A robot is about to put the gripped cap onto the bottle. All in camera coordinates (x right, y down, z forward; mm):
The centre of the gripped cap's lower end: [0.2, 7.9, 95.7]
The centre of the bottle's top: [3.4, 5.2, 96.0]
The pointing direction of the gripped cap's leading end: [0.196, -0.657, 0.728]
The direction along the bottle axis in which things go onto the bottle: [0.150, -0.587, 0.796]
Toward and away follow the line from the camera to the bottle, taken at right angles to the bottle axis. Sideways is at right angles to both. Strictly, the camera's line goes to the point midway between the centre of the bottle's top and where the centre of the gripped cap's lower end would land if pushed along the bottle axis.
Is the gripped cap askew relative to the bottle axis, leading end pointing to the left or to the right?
right
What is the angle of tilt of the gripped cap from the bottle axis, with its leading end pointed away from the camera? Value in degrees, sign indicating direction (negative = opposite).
-6
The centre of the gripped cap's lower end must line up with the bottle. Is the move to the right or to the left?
right
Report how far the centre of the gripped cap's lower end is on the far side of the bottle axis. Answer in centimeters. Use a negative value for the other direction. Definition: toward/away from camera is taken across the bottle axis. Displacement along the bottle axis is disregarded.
0.24
